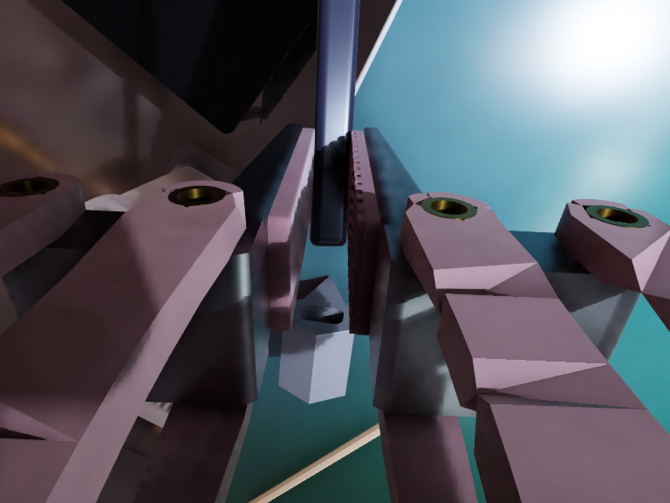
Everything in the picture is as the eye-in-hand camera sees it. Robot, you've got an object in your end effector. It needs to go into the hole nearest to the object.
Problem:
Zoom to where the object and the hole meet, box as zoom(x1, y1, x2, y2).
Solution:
zoom(160, 130, 430, 400)
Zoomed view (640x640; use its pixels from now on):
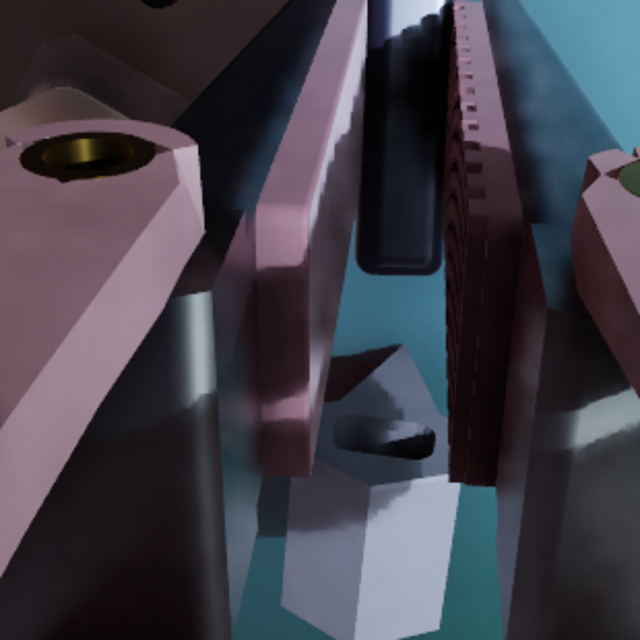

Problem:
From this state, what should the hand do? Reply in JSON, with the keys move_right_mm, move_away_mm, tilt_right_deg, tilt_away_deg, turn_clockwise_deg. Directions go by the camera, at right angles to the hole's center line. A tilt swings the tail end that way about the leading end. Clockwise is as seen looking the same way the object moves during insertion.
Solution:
{"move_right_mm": 0.4, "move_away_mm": 0.4, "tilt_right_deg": 4, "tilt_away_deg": -10, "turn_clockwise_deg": 14}

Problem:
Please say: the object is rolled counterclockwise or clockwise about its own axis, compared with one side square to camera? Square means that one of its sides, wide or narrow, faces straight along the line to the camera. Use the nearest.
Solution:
counterclockwise

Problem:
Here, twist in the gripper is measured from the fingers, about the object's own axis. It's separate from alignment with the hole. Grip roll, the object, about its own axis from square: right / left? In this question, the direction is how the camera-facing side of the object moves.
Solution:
right

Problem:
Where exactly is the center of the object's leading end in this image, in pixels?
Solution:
(397, 273)

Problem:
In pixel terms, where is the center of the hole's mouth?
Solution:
(383, 436)

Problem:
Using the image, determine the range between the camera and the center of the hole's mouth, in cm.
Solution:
12.3 cm

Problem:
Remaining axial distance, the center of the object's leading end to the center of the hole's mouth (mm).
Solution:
21.6 mm

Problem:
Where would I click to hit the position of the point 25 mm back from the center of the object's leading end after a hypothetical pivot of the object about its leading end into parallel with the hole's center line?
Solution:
(422, 53)
